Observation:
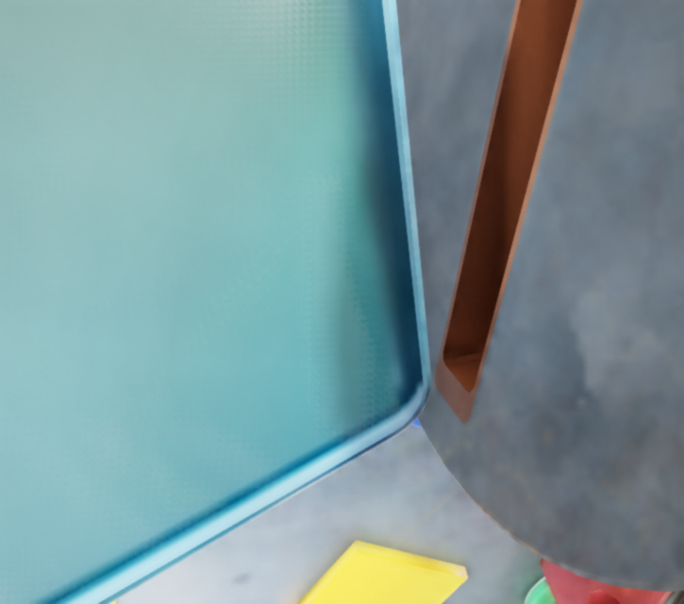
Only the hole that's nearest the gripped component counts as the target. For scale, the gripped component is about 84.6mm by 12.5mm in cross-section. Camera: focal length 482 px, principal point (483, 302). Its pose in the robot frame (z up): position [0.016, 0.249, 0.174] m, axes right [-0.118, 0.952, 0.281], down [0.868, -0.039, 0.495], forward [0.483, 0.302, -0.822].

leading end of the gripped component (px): (398, 199)
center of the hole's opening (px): (501, 189)
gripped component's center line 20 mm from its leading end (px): (264, 239)
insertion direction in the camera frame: [0.82, -0.08, 0.56]
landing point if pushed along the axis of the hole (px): (515, 204)
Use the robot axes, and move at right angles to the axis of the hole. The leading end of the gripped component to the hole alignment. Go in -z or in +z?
-z
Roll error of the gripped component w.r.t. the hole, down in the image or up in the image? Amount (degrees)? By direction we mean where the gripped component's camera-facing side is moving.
1° up
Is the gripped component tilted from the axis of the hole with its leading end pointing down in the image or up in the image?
up
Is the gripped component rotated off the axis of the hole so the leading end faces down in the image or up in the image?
up
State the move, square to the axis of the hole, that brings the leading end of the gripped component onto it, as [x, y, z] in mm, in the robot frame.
[-1.1, -1.2, -4.7]
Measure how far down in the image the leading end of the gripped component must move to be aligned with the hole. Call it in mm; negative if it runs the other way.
-2.4
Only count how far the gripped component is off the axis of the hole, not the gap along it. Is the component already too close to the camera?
Yes
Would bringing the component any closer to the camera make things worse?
Yes
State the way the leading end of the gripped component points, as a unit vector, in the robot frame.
[-0.16, 0.91, -0.38]
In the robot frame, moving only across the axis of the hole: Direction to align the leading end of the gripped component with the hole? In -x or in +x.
-x
